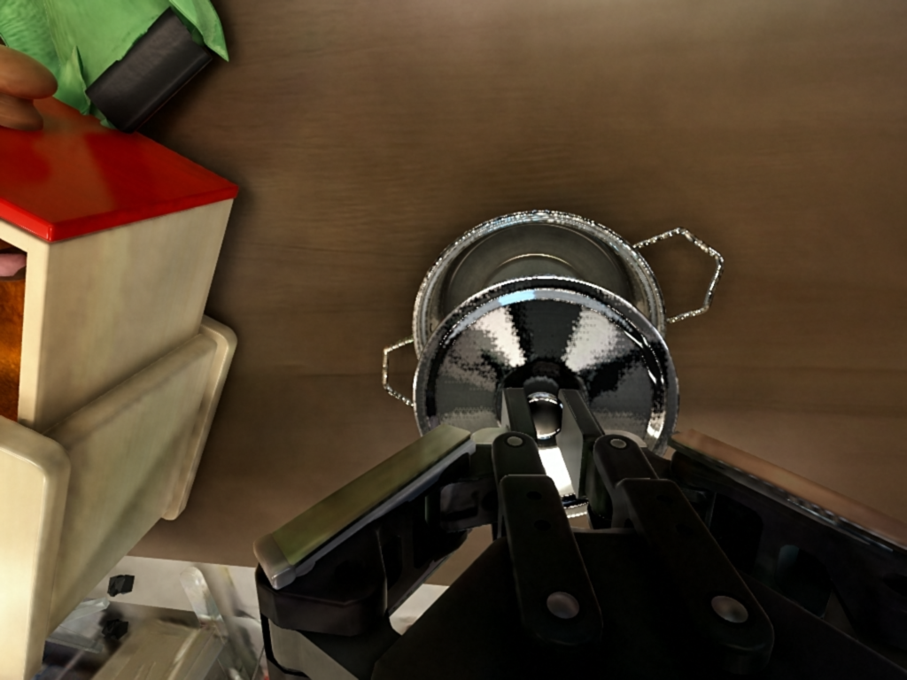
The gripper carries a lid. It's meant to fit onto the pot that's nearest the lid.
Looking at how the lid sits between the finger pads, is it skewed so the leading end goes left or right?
Right
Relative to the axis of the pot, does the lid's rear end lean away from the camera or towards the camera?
Towards
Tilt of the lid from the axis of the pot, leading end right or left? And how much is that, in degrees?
Left, 1°
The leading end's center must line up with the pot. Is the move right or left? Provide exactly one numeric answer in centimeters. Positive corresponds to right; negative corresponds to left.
-0.18
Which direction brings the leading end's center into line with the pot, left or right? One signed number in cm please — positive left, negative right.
0.18
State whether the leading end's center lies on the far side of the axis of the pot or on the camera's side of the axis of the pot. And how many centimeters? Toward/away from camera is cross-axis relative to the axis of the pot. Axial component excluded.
Far side, 1.88 cm
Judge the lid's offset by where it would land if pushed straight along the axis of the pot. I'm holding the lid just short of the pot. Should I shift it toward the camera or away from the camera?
I should shift it toward the camera.
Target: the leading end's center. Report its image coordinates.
x=540, y=403
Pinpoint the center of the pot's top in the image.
x=533, y=337
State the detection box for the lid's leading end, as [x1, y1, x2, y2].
[414, 274, 678, 515]
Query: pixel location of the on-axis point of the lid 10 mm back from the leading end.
x=541, y=414
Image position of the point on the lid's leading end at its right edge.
x=678, y=401
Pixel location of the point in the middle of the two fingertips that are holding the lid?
x=539, y=411
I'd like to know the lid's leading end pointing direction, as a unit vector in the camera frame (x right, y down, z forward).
[0.14, -0.26, 0.95]
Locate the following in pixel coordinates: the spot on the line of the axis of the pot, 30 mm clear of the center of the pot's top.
x=534, y=373
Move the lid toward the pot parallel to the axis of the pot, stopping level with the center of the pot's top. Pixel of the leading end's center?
x=539, y=378
